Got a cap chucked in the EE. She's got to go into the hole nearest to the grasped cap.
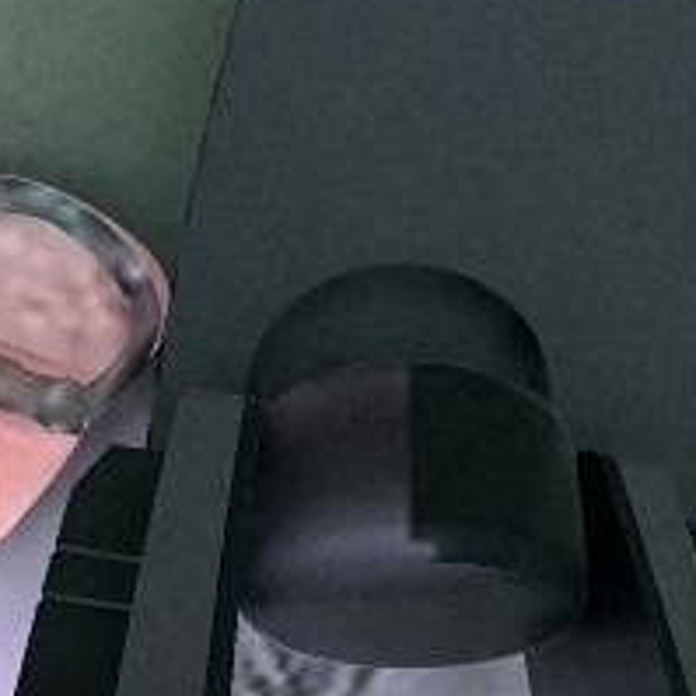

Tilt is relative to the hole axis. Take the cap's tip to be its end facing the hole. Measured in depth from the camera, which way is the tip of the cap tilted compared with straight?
Toward the camera

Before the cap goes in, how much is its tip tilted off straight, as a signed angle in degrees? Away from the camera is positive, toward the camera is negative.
-26°

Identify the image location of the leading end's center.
[410, 448]

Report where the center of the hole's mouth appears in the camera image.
[398, 411]

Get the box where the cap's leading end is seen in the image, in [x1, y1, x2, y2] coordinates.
[252, 348, 567, 519]

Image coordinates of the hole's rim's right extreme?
[551, 396]

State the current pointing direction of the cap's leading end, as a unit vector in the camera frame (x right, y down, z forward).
[-0.02, -0.85, 0.52]

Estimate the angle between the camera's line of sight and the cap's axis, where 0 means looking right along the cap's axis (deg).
58°

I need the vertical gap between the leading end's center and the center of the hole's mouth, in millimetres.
6.6 mm

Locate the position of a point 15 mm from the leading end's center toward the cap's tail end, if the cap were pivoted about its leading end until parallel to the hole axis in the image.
[421, 550]

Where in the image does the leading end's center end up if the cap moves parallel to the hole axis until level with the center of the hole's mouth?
[406, 413]

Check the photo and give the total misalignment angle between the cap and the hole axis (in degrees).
26°
